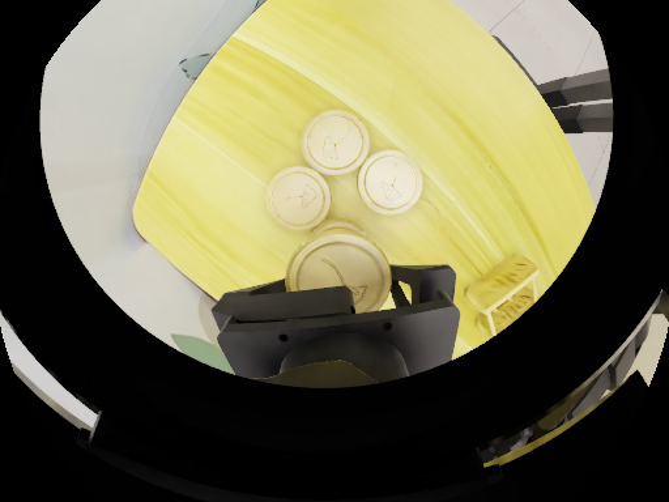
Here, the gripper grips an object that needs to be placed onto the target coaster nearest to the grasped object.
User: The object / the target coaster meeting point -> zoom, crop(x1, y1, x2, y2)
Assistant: crop(210, 150, 400, 340)
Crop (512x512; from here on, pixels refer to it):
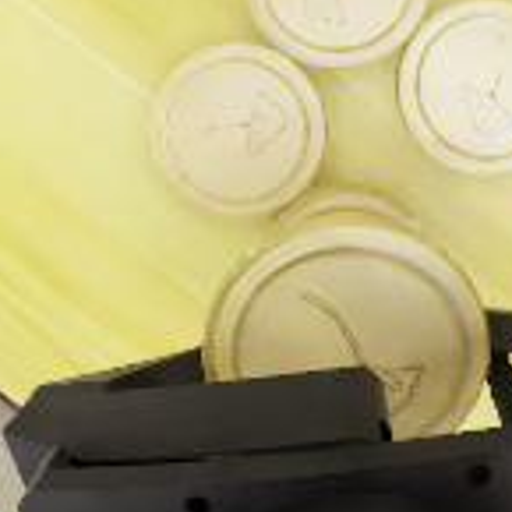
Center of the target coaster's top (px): (347, 279)
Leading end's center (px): (346, 348)
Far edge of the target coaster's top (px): (348, 360)
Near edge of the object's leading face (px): (344, 211)
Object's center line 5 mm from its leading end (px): (346, 356)
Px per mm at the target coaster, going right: 2.3
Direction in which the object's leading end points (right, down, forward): [0.00, -0.34, 0.94]
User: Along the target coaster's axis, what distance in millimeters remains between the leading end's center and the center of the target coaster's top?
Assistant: Hard to tell at this size: roughly 89 to 118 mm. A closer look would settle it.
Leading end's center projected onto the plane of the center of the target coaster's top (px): (345, 245)
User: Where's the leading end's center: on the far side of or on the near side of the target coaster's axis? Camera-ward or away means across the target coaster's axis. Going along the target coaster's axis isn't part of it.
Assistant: Near side
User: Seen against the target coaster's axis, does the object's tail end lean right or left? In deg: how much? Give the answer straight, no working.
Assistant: Right, 0.7°
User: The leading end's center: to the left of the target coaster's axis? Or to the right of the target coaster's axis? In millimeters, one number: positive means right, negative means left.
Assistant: -0.5
